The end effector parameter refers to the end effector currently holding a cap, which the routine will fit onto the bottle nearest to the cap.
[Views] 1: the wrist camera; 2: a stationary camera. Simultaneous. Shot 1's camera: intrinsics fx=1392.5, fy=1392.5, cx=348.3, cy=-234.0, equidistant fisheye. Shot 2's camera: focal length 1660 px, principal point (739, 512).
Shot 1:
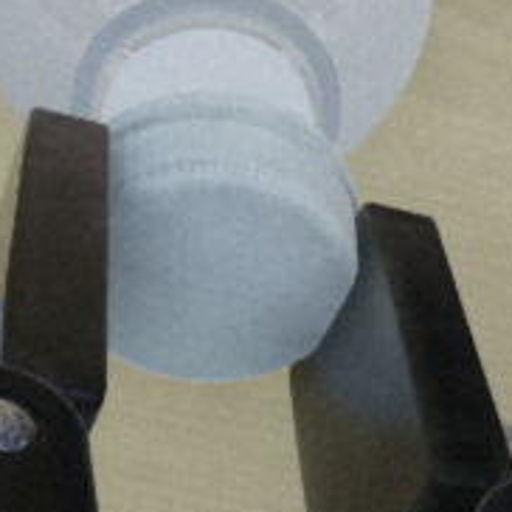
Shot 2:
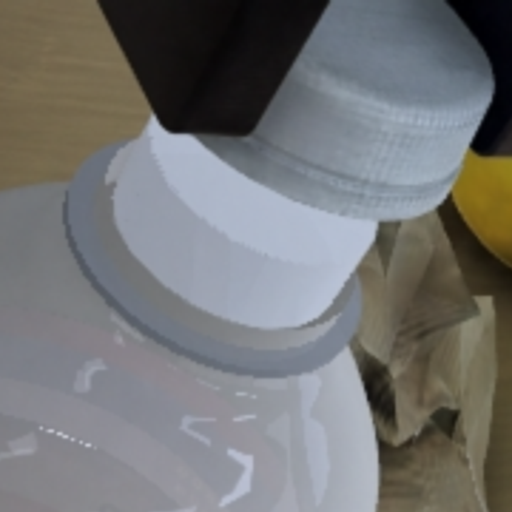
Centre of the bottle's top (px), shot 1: (209, 166)
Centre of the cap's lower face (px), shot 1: (209, 207)
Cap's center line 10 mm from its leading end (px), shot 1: (208, 278)
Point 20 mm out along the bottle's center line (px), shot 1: (216, 287)
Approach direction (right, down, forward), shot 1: [-0.12, -0.28, 0.95]
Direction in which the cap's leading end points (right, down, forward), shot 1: [-0.08, -0.39, 0.92]
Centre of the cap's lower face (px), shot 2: (306, 116)
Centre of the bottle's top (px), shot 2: (269, 172)
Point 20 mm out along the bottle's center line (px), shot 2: (366, 11)
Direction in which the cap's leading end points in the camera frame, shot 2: [-0.52, 0.66, 0.55]
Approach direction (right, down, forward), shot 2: [-0.58, 0.57, 0.58]
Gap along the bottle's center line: 0.007 m
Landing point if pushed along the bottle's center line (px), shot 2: (272, 173)
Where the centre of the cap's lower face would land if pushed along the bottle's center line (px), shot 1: (206, 165)

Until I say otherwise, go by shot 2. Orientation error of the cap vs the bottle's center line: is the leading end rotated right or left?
Right

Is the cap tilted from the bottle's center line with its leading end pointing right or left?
Right

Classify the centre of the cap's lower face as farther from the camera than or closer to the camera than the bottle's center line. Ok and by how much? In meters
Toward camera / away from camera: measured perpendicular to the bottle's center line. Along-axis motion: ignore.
0.000 m

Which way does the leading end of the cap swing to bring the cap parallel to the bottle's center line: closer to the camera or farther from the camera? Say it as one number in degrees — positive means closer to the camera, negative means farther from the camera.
-4.7

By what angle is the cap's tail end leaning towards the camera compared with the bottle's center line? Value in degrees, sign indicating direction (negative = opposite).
-4.7

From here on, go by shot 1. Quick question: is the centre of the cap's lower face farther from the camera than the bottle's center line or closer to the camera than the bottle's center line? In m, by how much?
0.000 m

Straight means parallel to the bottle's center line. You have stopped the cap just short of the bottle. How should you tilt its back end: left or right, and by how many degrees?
Right, 2.4°

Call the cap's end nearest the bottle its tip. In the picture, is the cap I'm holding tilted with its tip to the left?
No
